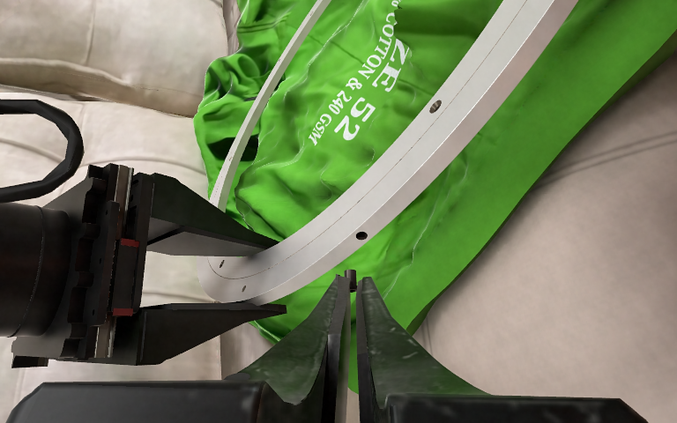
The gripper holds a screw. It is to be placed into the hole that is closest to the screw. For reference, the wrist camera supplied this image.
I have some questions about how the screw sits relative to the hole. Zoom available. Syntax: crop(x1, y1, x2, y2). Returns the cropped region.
crop(310, 220, 410, 320)
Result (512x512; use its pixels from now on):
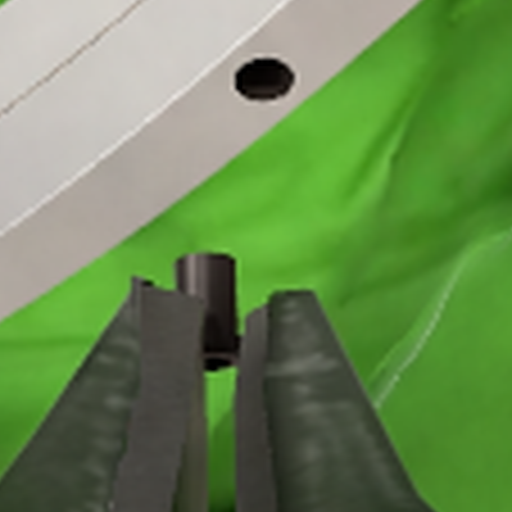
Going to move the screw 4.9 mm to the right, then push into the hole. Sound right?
No. Tilt the screw's tail end 22° nearer to the camera, pivoting on its leading end. Then make that move, and slide it straight in.
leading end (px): [204, 262]
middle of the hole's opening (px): [264, 80]
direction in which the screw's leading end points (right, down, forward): [-0.03, -0.89, 0.46]
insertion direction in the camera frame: [-0.01, -0.66, 0.75]
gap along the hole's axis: 17.4 mm
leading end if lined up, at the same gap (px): [277, 260]
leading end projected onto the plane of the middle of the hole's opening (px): [197, 81]
